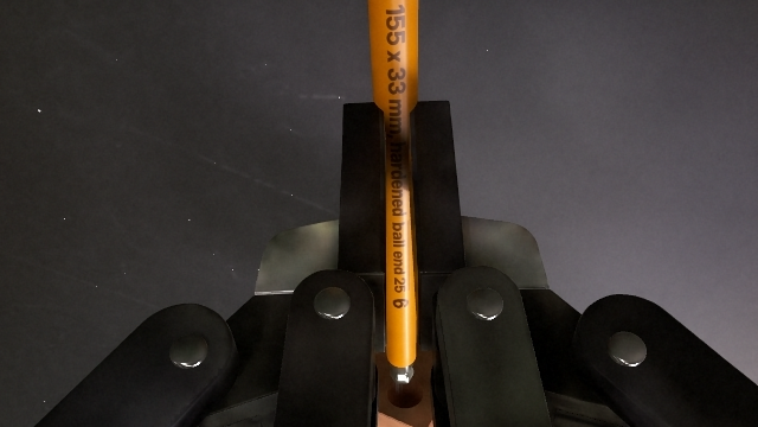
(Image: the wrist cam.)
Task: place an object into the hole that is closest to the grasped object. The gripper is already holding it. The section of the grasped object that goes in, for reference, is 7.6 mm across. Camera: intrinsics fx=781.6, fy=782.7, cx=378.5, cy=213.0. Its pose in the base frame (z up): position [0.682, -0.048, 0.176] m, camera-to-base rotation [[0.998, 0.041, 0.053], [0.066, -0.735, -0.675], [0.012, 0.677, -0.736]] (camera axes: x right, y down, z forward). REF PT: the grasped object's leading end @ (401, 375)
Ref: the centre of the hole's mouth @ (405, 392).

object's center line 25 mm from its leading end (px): (401, 328)
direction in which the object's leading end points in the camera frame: [0.03, 0.63, 0.78]
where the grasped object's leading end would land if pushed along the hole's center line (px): (402, 397)
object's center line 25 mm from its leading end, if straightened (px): (399, 316)
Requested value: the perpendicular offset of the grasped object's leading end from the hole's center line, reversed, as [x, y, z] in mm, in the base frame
[0.7, 0.1, -1.8]
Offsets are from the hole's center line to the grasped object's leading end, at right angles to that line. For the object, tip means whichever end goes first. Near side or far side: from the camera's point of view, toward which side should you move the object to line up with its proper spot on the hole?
Far side
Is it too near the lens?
Yes
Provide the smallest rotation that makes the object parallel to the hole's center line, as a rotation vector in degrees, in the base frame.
[-8, -1, 1]
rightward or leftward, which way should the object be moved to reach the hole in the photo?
rightward
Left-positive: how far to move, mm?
-1 mm
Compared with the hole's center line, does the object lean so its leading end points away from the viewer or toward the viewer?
away
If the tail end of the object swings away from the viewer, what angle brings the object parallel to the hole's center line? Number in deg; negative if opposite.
8.4
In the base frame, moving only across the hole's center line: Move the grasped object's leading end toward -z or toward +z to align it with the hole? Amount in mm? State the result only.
2 mm -z
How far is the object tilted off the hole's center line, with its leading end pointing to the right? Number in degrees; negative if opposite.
-0.6
